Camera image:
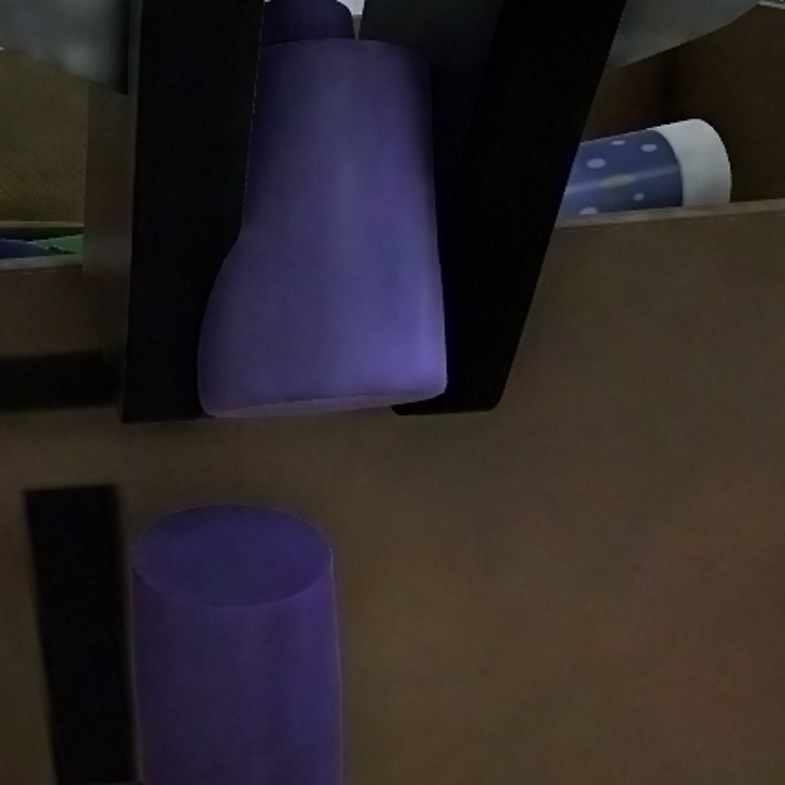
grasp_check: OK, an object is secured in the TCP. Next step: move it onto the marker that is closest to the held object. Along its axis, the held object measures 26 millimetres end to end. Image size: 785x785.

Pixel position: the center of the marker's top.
(229, 549)
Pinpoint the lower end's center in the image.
(321, 406)
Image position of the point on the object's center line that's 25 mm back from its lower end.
(290, 37)
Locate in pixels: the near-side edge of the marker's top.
(226, 606)
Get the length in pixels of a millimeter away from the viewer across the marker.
6.7
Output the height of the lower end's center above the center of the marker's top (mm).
15.3 mm
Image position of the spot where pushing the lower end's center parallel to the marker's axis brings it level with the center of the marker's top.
(319, 602)
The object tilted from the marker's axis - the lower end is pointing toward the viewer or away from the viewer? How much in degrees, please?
toward, 28°
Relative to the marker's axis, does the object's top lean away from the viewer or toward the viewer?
away
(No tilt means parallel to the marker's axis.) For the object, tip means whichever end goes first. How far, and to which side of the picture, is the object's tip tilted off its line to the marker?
4° to the right
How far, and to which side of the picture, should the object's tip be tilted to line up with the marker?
4° to the left
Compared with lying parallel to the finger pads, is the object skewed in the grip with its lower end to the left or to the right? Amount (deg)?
0°
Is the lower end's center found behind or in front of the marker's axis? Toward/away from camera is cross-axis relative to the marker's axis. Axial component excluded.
in front
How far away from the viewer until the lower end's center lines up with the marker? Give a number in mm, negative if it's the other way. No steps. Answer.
7.1
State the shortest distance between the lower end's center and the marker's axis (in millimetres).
9.6 mm
